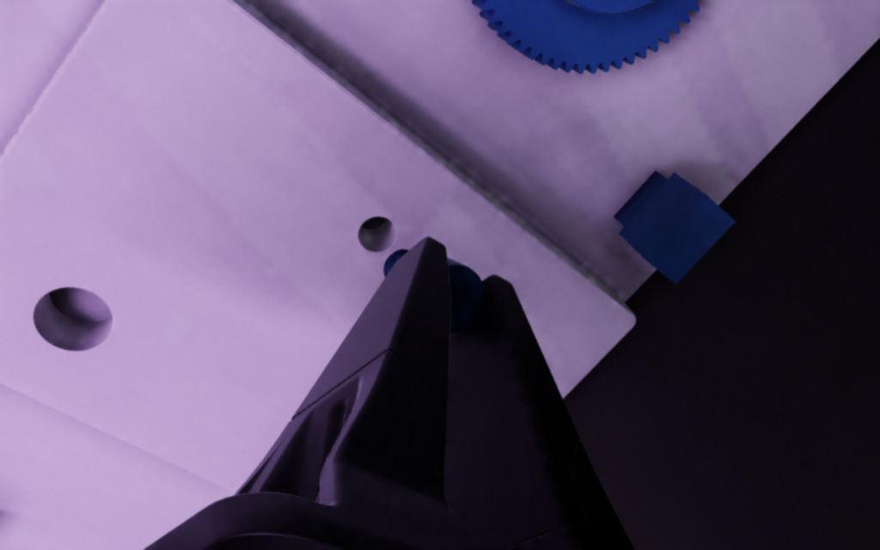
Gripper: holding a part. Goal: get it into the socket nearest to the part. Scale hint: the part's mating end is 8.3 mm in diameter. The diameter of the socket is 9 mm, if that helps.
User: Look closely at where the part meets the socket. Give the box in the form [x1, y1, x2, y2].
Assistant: [300, 150, 450, 300]
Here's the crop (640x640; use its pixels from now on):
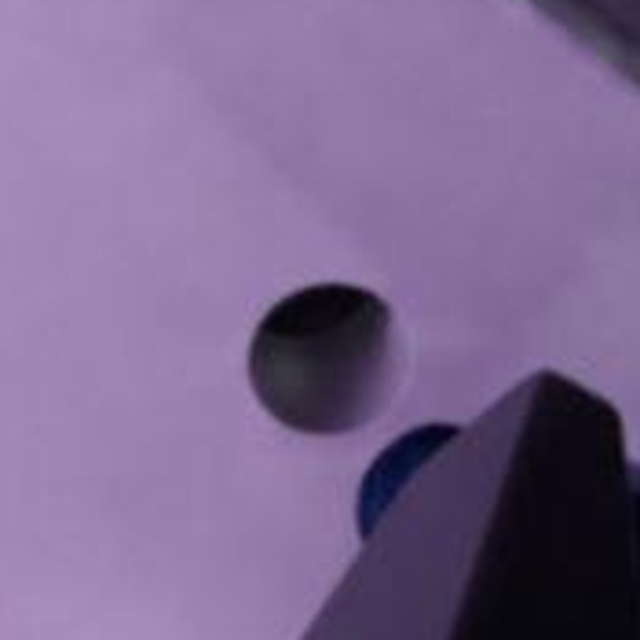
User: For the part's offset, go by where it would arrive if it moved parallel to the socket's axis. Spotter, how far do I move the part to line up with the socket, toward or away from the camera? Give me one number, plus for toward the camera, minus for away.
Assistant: -1.1 mm
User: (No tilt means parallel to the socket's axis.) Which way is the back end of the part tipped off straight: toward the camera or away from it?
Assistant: The back end is tipped toward the camera.
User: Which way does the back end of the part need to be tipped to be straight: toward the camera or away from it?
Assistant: The back end needs to be tipped away from the camera.
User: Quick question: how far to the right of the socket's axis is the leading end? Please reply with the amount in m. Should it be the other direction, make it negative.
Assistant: 0.0027
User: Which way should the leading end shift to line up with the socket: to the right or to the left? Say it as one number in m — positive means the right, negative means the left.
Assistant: -0.0027
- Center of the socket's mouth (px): (330, 360)
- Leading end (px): (430, 502)
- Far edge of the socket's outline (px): (354, 430)
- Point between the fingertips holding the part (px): (621, 510)
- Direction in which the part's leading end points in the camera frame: [-0.38, -0.20, 0.90]
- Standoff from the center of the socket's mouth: 0.0223 m
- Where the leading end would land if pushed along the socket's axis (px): (370, 328)
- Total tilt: 17 deg
